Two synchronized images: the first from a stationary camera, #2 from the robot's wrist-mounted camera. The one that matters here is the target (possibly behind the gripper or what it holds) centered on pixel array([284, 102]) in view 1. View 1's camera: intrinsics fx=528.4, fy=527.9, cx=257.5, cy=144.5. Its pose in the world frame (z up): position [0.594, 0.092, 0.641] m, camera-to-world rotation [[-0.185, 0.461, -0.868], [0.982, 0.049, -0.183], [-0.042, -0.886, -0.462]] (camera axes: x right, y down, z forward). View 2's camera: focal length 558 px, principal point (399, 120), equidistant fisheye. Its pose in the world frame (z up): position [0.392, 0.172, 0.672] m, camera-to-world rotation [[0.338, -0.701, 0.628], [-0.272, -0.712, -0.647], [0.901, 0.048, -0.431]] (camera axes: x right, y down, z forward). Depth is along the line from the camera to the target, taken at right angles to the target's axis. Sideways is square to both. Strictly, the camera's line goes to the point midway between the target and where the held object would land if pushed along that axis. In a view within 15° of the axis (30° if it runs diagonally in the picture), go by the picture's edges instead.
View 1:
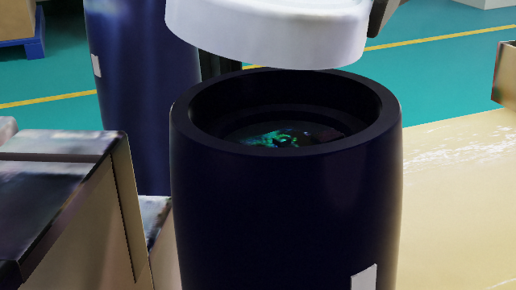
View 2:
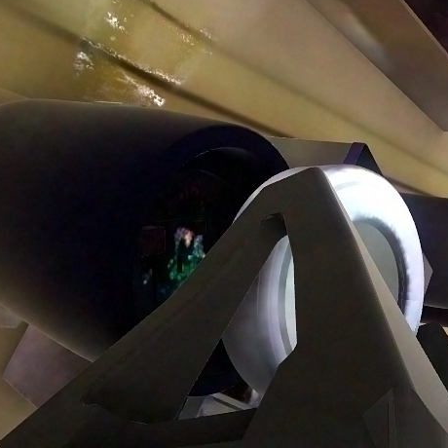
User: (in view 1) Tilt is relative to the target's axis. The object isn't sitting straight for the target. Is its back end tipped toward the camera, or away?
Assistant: Toward
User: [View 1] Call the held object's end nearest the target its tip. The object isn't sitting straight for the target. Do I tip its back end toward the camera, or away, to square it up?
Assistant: Away
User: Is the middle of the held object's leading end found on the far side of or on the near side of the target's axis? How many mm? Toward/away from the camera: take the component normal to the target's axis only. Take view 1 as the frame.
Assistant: 1.4 mm to the near side
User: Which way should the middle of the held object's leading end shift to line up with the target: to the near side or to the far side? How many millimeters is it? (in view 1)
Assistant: 1.4 mm to the far side
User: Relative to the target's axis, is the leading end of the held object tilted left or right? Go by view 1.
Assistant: left
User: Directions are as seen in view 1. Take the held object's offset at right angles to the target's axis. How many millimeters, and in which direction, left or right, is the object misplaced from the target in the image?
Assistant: 5.3 mm, left
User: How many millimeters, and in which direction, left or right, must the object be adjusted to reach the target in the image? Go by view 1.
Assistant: 5.3 mm, right
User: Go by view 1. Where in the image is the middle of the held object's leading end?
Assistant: (265, 30)
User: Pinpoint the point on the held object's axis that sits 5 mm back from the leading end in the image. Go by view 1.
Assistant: (268, 14)
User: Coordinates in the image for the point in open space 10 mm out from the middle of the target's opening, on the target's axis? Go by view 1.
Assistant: (283, 73)
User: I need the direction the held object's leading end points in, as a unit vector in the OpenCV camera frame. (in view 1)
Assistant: [-0.16, 0.86, 0.49]
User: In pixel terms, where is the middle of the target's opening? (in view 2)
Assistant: (225, 265)
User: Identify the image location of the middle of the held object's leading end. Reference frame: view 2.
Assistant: (312, 287)
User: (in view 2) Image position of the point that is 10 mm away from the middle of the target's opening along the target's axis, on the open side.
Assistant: (254, 273)
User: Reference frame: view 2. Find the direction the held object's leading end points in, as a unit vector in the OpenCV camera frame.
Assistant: [-0.83, 0.10, 0.55]
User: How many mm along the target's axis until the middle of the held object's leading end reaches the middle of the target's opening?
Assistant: 24.4 mm
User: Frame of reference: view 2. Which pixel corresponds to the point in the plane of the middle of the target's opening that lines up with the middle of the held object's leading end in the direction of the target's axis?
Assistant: (238, 268)
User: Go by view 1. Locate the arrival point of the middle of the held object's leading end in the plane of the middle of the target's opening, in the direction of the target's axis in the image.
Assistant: (267, 104)
